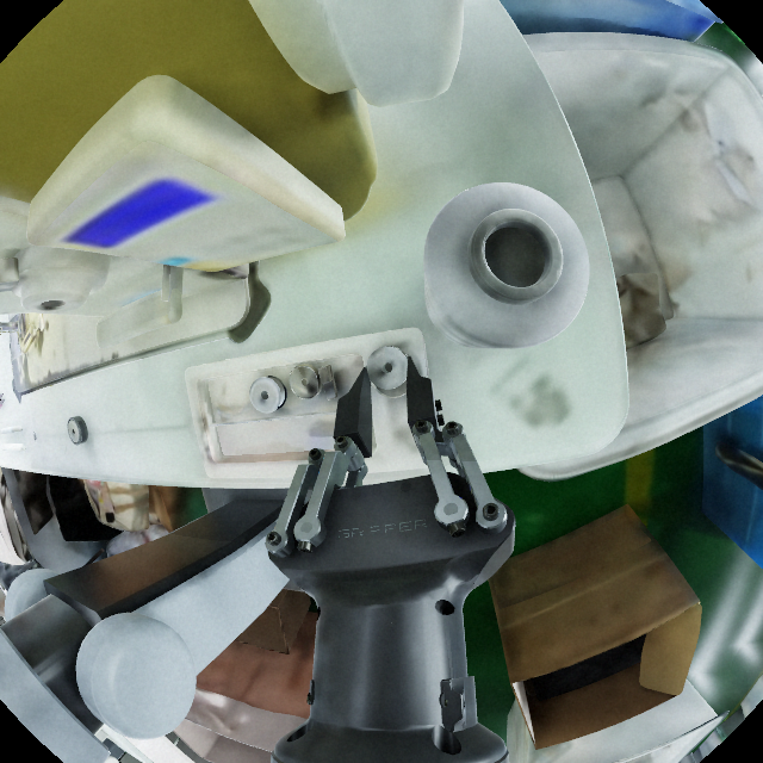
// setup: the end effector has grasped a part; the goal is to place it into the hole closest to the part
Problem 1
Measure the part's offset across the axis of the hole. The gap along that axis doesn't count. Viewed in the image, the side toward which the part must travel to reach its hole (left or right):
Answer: Right
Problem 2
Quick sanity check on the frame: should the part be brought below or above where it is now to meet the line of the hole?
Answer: Below
